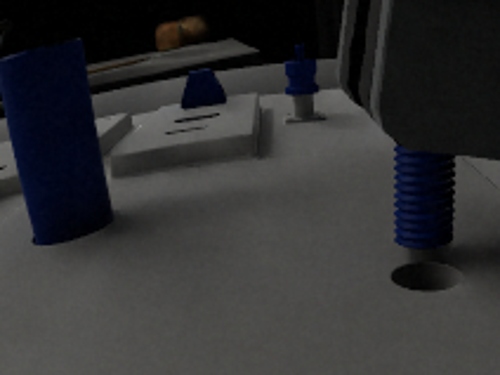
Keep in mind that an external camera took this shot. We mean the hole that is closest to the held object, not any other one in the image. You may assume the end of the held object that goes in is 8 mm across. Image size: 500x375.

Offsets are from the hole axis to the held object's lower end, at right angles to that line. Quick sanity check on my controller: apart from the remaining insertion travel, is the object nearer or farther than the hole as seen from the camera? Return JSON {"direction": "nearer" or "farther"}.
{"direction": "farther"}
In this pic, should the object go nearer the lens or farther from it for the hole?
Nearer
